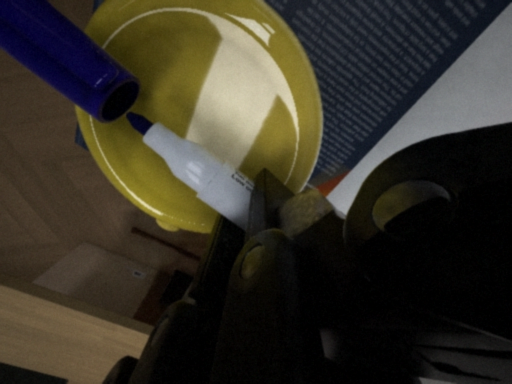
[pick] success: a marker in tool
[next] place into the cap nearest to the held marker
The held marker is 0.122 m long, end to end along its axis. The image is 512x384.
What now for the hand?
It's lined up and straight, so push it straight in.
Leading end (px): (126, 113)
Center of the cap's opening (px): (121, 101)
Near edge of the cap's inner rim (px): (111, 93)
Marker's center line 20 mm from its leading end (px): (188, 160)
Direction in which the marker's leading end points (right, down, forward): [-0.74, -0.60, -0.30]
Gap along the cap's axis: 2.7 mm
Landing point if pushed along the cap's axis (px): (117, 105)
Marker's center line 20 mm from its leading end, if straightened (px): (188, 160)
